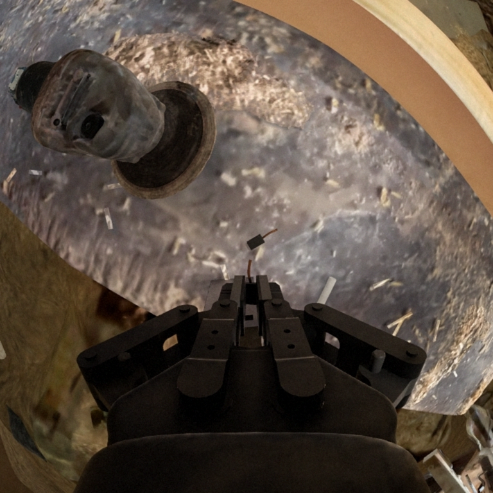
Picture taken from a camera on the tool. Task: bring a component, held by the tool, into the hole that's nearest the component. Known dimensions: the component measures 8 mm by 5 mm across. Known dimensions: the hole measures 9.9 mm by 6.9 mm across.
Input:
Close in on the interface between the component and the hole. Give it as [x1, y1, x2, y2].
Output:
[200, 250, 300, 350]
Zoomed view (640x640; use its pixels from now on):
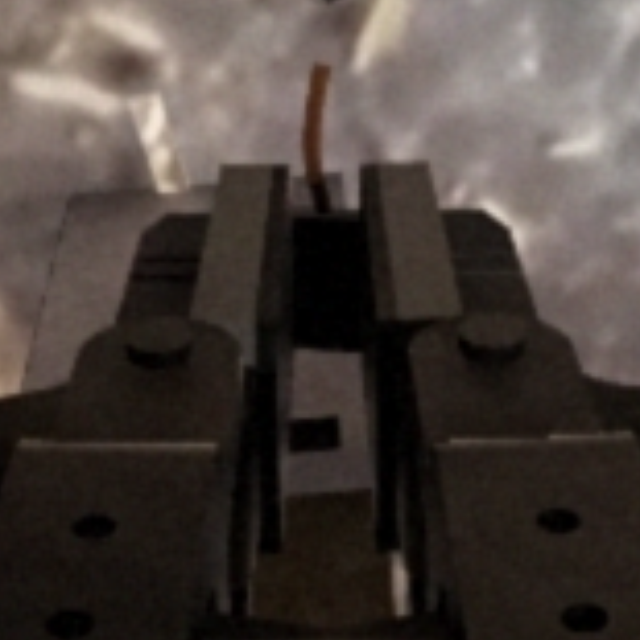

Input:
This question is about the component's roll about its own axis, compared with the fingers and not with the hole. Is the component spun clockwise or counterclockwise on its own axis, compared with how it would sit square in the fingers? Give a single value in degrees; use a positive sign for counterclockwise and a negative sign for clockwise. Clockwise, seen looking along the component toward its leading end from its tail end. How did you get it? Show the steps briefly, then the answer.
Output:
Across its leading end, its midline runs from x=287, y=342 to x=365, y=346
Square in the fingers, that would run from x=286, y=345 to x=365, y=344
So it's rolled about 12° clockwise
Final answer: -12

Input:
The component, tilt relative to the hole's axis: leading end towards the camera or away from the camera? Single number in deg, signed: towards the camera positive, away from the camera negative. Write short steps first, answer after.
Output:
If it were straight, the component would be seen about 61° from end-on
It's seen about 72° from end-on
Its tail end leans 72 - 61 = 11° away from the camera, so its leading end points towards the camera
Final answer: 11

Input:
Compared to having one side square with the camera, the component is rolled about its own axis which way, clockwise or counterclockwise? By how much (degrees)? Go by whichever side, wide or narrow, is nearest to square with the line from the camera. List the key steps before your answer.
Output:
Across its leading end, its midline runs from x=287, y=342 to x=365, y=346
Square to the camera, that would run from x=286, y=345 to x=365, y=344
So it's rolled about 12° clockwise
Final answer: 12° clockwise

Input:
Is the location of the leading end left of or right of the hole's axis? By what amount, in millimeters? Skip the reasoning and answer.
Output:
4.3 mm right

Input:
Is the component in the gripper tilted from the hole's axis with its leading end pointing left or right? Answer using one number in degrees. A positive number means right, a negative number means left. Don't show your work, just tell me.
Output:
-4

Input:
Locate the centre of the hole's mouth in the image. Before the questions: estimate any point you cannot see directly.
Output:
x=293, y=436

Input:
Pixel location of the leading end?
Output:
x=326, y=344

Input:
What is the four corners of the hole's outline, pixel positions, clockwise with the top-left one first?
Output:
x=246, y=423, x=338, y=415, x=342, y=449, x=246, y=457

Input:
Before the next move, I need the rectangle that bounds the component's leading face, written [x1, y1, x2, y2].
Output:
[282, 335, 369, 354]

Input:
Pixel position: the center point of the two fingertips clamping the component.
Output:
x=326, y=283

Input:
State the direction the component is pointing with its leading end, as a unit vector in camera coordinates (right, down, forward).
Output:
[0.02, 1.00, 0.09]

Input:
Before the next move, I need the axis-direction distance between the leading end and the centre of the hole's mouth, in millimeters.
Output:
10.8

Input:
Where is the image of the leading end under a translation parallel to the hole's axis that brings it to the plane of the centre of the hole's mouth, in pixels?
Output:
x=334, y=433

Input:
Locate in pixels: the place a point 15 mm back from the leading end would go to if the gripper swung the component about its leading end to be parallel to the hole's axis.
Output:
x=314, y=211
